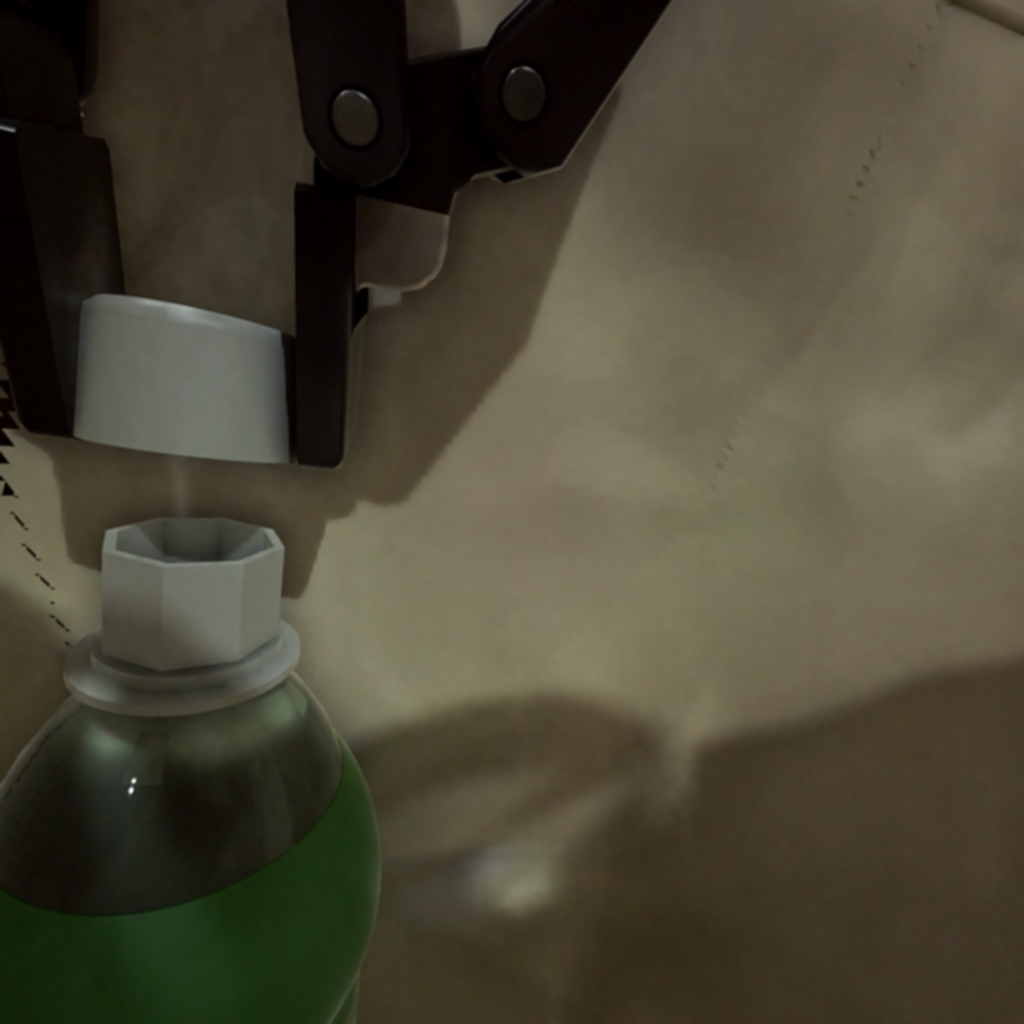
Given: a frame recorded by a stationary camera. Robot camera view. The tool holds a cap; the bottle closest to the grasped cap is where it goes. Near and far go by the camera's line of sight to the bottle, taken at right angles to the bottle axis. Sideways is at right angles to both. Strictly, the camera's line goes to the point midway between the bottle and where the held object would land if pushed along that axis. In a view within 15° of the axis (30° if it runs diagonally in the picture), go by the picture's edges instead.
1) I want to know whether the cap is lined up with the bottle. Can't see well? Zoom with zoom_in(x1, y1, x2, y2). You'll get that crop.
zoom_in(0, 260, 400, 660)
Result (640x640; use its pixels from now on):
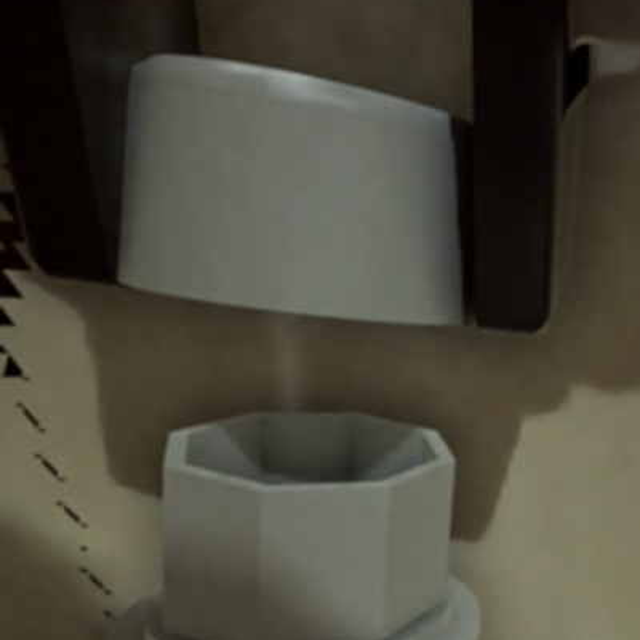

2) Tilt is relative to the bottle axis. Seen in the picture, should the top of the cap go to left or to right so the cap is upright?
left

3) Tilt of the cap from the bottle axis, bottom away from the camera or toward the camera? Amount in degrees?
Toward, 6 deg

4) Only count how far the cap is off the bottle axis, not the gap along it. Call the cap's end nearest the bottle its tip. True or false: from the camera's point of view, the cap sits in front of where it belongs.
False

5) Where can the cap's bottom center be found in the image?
(316, 301)

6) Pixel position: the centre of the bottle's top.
(318, 445)

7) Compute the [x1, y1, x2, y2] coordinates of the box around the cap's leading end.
[118, 277, 481, 325]

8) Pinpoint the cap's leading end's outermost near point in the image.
(315, 315)

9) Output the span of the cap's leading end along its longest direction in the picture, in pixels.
365 px

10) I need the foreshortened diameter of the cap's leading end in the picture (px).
25 px

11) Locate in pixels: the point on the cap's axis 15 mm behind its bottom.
(329, 145)

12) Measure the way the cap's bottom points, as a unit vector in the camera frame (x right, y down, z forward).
[-0.15, 0.98, 0.12]

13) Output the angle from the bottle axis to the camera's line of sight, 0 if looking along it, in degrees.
71 deg

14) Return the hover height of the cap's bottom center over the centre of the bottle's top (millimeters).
12.9 mm

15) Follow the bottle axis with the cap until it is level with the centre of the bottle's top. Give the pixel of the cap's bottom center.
(310, 427)

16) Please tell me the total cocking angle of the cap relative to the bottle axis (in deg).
6 deg
